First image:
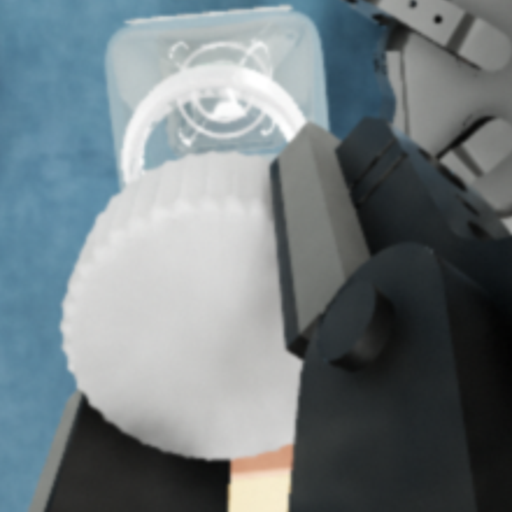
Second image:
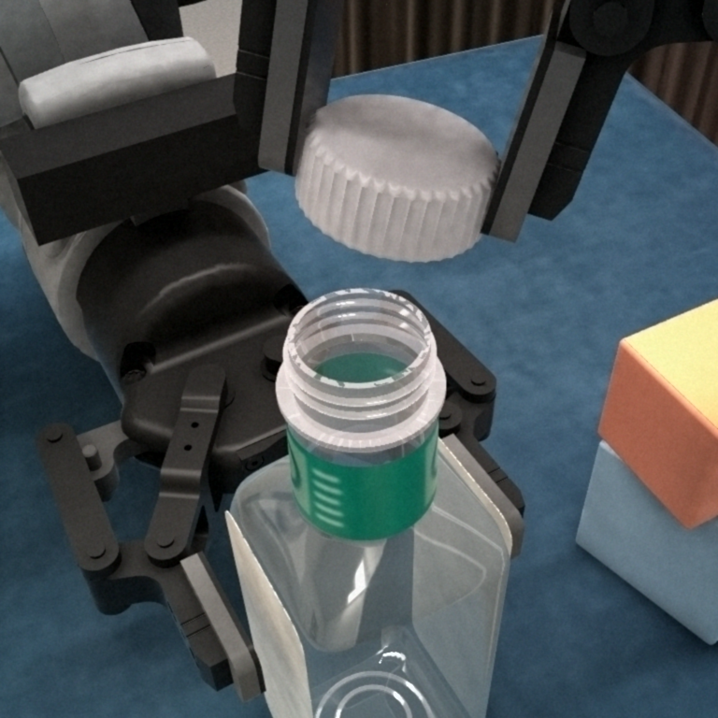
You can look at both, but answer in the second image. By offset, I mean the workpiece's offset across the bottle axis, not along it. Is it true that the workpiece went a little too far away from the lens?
Yes
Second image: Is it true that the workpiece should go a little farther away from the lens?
No
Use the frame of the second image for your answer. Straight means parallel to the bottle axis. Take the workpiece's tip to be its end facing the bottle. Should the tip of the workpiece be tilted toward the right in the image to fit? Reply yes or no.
yes
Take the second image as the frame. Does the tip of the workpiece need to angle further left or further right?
Further right
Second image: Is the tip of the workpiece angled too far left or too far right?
Too far left
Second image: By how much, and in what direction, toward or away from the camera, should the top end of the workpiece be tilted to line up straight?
4° toward the camera
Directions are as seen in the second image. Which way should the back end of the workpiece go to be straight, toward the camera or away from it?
Toward the camera, by 4°.
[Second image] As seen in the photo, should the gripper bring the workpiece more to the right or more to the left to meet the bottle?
It should bring it more to the left.
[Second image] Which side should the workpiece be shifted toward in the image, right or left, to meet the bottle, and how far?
Left, 7 mm
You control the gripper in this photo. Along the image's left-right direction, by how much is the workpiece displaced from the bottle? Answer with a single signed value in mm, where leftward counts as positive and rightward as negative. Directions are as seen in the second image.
-7 mm
